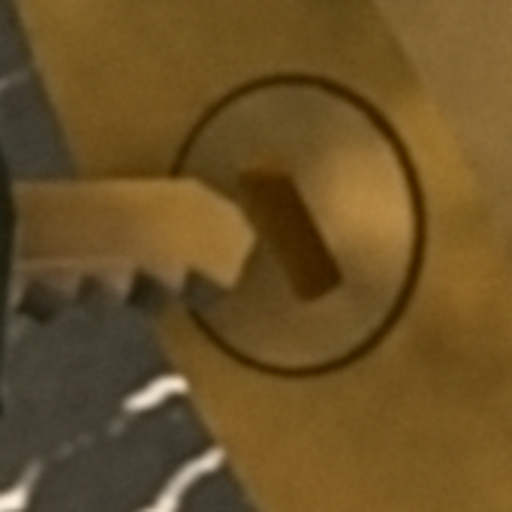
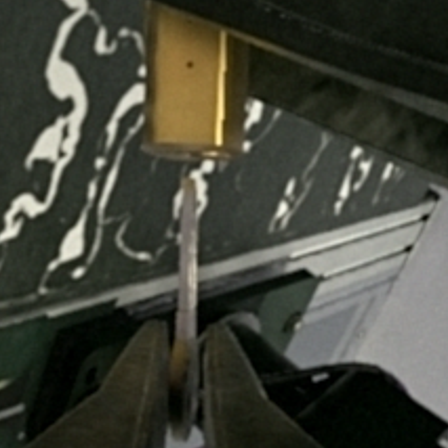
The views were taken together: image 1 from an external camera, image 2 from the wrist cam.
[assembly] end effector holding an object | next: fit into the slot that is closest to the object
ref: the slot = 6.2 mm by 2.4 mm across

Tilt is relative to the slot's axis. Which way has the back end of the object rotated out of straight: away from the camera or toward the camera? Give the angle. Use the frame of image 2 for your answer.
Toward the camera, 2°
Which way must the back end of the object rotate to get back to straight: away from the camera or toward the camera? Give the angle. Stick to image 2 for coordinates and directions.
Away from the camera, 2°
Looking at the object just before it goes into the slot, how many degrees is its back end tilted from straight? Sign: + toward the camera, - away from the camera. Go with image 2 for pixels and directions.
+2°
